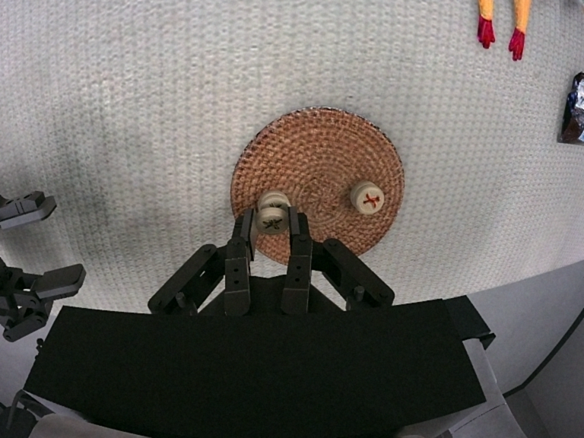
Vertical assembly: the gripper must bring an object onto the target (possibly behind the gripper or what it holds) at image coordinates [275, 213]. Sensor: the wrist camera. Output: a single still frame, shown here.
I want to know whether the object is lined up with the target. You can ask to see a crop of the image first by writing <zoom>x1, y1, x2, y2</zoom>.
<zoom>220, 170, 320, 270</zoom>
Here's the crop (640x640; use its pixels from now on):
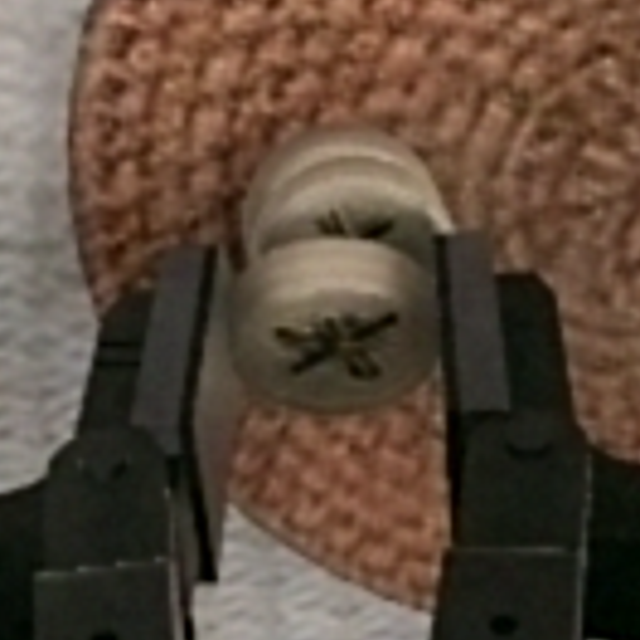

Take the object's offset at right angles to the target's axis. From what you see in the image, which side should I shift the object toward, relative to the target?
The right

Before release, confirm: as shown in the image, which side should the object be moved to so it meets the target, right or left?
Right

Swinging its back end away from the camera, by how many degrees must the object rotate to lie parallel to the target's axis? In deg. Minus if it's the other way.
-21

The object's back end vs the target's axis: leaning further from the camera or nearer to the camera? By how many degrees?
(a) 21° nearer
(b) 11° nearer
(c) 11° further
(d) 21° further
d

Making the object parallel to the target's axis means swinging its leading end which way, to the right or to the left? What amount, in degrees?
Left, 3°

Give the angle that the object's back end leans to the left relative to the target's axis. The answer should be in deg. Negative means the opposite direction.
3
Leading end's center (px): (334, 300)
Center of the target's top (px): (355, 274)
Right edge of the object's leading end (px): (439, 296)
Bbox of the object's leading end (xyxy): [228, 230, 439, 364]
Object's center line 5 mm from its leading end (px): (334, 333)
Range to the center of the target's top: 23.0 cm
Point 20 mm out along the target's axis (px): (364, 358)
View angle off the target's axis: 29°
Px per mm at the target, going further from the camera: 7.0
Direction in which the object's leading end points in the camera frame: [-0.05, -0.78, 0.62]
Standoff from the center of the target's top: 7.1 mm
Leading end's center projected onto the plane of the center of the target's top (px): (331, 272)
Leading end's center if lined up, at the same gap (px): (358, 302)
